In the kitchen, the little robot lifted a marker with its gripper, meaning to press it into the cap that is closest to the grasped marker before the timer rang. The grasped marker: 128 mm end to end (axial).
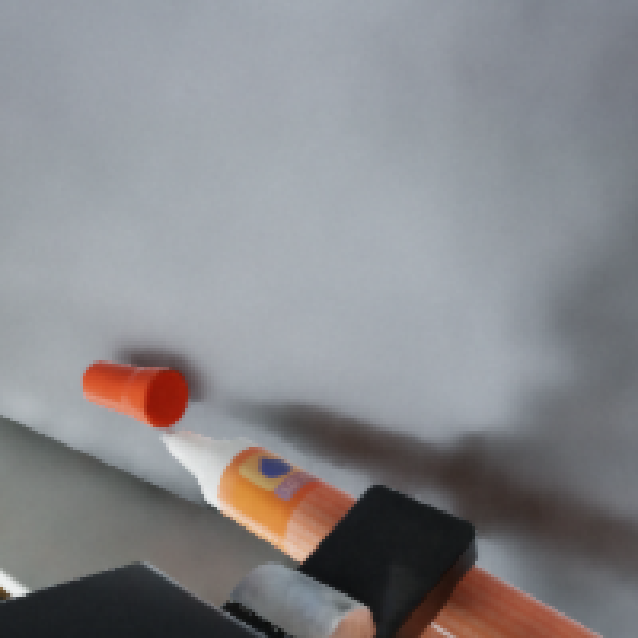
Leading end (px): (165, 434)
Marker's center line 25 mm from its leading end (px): (235, 475)
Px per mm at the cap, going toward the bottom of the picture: 4.3
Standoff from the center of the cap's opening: 0.9 mm
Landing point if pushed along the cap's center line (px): (162, 433)
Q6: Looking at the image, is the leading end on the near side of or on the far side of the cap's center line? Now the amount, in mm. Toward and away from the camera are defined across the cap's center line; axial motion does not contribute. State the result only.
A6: Far side, 2.0 mm
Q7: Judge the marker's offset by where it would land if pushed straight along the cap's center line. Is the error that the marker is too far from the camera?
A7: Yes
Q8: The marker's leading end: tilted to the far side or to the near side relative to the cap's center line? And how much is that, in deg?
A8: Far side, 1 deg
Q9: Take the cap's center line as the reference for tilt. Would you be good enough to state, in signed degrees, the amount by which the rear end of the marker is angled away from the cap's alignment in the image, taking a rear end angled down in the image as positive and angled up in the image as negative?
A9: +9°
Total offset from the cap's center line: 8.4 mm
